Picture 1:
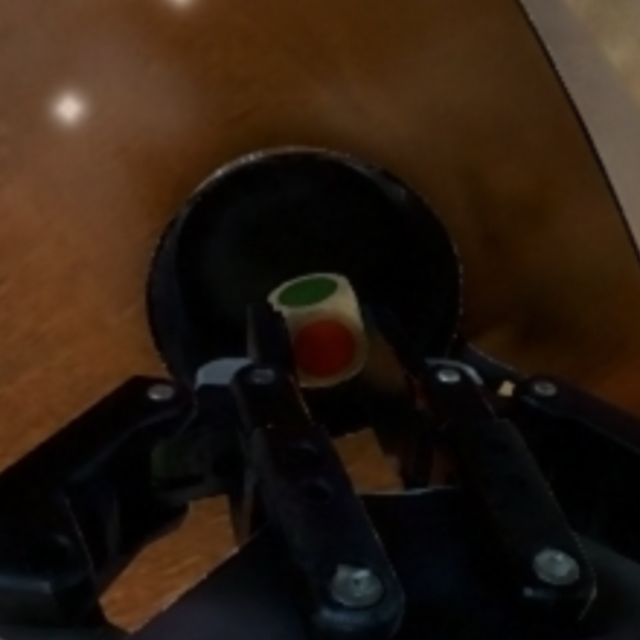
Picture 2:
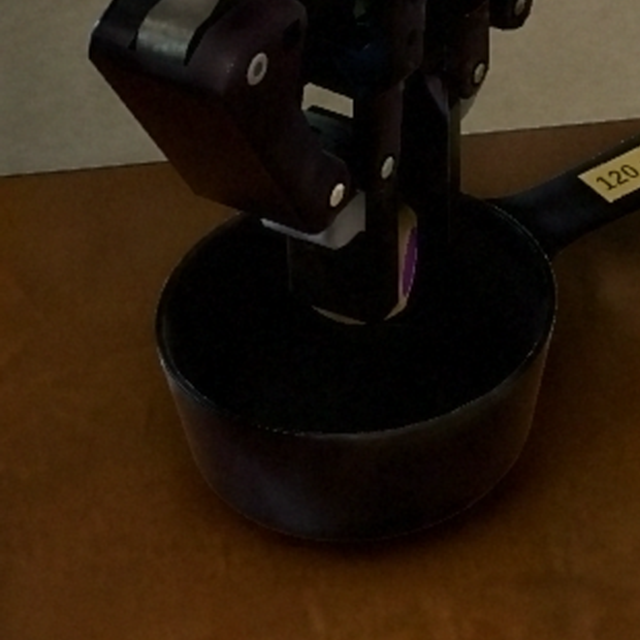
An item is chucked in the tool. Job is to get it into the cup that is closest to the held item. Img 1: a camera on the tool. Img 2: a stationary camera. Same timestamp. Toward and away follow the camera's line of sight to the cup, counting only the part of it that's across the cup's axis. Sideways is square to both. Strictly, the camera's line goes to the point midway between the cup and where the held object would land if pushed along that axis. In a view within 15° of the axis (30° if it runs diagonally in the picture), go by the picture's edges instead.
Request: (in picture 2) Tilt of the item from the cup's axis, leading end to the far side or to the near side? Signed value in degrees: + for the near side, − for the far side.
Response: -1
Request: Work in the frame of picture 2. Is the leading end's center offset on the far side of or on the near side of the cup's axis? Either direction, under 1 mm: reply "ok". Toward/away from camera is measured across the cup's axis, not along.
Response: ok
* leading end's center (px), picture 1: x=311, y=311
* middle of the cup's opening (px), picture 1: x=309, y=307
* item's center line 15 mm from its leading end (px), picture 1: x=319, y=337
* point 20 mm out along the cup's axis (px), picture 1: x=320, y=340
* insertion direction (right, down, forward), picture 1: [0.00, -0.32, 0.95]
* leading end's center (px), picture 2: x=360, y=292
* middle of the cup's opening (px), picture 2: x=358, y=299
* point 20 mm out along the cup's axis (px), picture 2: x=356, y=228
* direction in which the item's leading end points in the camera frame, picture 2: [-0.12, 0.79, 0.60]
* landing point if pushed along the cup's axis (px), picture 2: x=360, y=299
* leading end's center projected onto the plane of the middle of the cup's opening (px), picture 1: x=310, y=309
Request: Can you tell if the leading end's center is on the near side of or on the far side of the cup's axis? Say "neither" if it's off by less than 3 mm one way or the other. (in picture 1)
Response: neither
